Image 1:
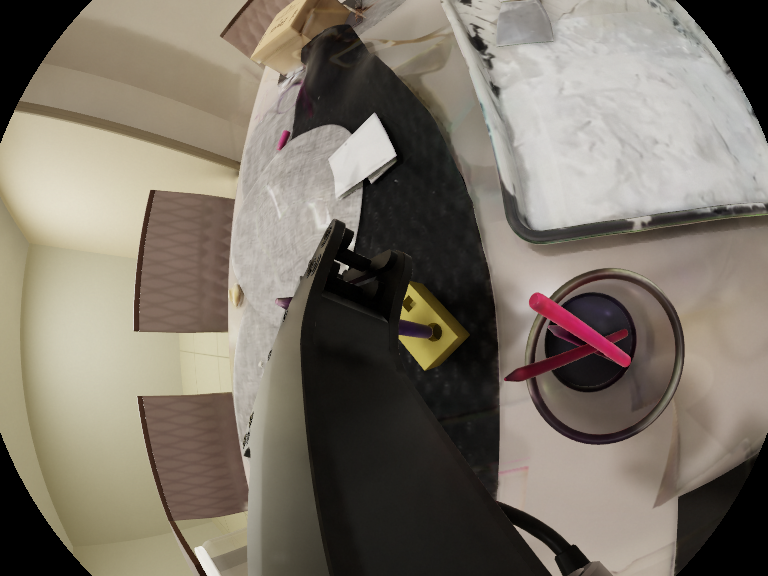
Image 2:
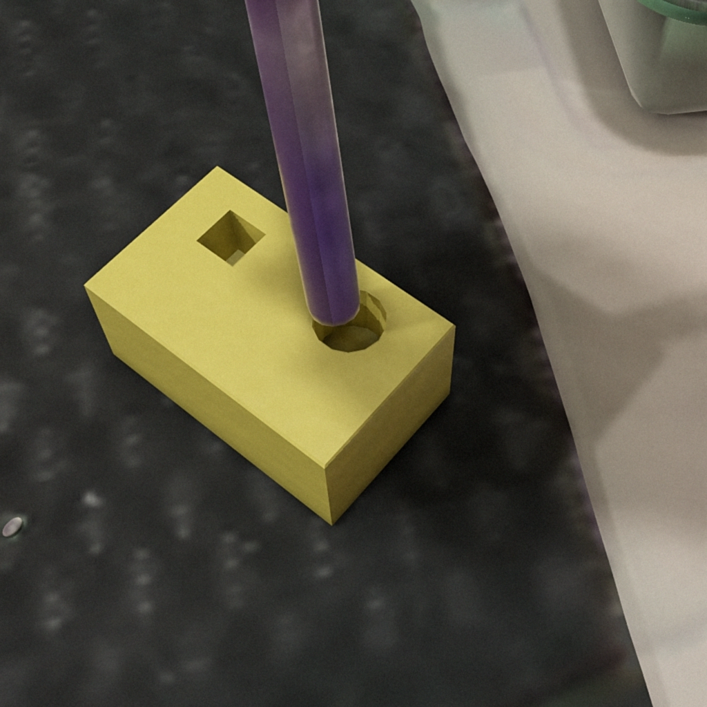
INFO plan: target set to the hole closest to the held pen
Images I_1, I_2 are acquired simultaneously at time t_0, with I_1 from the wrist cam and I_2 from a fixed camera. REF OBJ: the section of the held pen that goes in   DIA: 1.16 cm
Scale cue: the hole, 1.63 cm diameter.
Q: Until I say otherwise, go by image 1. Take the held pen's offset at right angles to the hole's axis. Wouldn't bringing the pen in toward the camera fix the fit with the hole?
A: Yes

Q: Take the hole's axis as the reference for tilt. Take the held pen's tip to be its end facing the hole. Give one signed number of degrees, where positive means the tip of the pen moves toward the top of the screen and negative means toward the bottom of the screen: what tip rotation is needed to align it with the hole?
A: 8

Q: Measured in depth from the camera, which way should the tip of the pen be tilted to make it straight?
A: Away from the camera

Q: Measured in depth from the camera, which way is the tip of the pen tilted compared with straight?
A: Toward the camera
